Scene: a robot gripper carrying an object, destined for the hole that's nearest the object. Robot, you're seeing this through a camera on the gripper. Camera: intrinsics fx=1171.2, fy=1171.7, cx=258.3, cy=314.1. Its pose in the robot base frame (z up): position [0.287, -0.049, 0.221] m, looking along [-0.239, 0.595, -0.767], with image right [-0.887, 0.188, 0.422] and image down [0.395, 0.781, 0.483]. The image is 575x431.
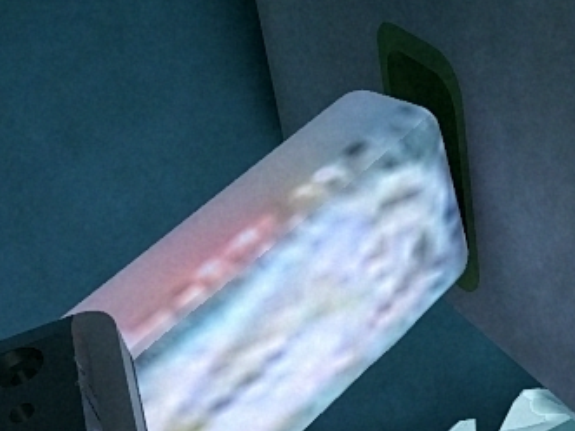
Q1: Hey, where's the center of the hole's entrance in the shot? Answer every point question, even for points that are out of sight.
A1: [428, 161]

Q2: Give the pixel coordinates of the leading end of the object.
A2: [422, 173]

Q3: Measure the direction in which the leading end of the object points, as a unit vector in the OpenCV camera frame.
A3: [0.70, -0.61, 0.37]

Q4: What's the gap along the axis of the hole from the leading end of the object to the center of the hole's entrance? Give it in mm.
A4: 4.5 mm

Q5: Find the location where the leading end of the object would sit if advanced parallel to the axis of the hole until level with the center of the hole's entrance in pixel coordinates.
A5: [445, 163]

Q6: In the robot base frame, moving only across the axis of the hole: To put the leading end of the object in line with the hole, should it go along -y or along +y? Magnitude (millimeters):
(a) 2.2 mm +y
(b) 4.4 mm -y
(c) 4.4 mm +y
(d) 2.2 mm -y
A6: a

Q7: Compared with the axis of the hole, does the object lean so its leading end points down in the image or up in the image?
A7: up

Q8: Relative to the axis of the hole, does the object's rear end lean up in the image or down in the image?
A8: down

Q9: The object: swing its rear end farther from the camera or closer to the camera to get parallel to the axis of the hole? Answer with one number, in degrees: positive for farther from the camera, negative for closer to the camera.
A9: 9.7

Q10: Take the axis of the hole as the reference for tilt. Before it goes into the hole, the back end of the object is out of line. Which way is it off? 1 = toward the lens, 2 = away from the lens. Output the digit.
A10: 1

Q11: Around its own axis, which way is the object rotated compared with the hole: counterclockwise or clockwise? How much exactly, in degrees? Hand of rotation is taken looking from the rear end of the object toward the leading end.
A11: clockwise, 0.9°

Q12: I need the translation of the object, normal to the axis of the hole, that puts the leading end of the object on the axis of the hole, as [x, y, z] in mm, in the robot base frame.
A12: [0.0, 2.2, -5.7]

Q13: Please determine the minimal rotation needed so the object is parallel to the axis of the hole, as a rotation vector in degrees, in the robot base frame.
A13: [0, 17, -7]

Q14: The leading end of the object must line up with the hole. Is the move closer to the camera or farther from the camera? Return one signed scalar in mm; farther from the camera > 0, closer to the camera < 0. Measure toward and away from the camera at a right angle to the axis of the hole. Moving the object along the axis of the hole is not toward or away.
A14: 5.9

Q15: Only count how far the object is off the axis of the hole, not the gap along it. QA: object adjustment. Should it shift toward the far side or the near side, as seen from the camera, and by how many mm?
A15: Far side, 5.9 mm

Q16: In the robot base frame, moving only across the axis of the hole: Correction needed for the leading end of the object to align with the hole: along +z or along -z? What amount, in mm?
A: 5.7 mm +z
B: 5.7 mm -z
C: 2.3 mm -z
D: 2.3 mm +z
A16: B

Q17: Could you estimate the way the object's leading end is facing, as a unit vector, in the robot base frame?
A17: [-0.95, -0.13, -0.28]

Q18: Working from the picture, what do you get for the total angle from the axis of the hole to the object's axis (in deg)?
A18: 18.2°
